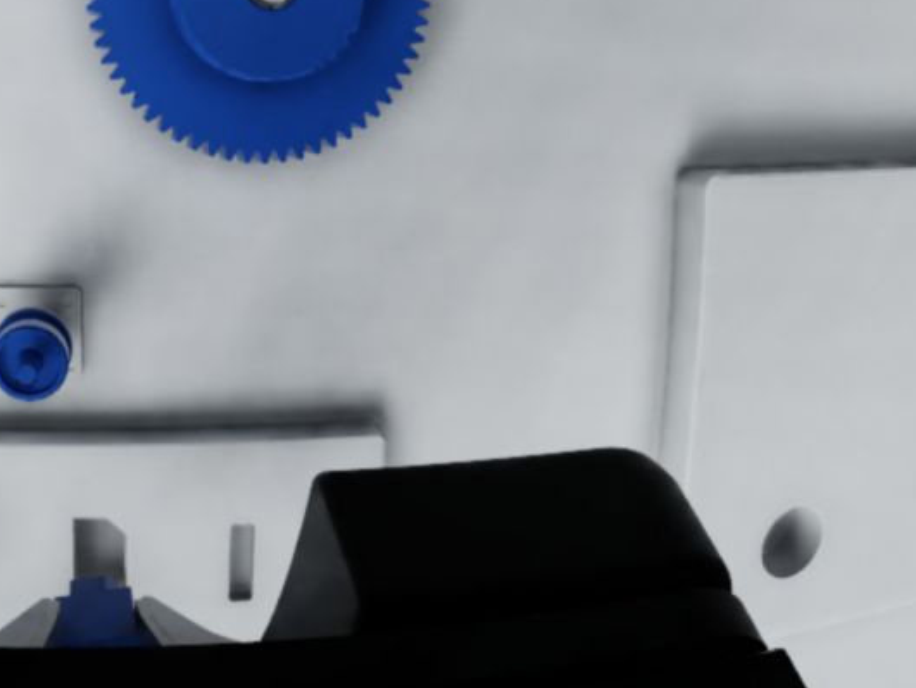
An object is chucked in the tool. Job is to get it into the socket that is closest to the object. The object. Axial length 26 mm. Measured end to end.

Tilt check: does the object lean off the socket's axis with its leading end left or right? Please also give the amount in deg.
0°
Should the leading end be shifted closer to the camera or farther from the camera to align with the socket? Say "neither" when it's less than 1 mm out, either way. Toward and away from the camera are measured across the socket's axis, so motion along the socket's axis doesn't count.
farther
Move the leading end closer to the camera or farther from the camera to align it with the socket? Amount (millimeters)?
farther, 2 mm
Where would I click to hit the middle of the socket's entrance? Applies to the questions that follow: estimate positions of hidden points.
(100, 562)
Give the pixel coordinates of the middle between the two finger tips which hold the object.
(92, 620)
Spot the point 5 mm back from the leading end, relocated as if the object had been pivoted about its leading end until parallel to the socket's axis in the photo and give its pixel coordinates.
(102, 633)
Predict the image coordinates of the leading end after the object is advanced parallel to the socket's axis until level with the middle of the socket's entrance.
(99, 551)
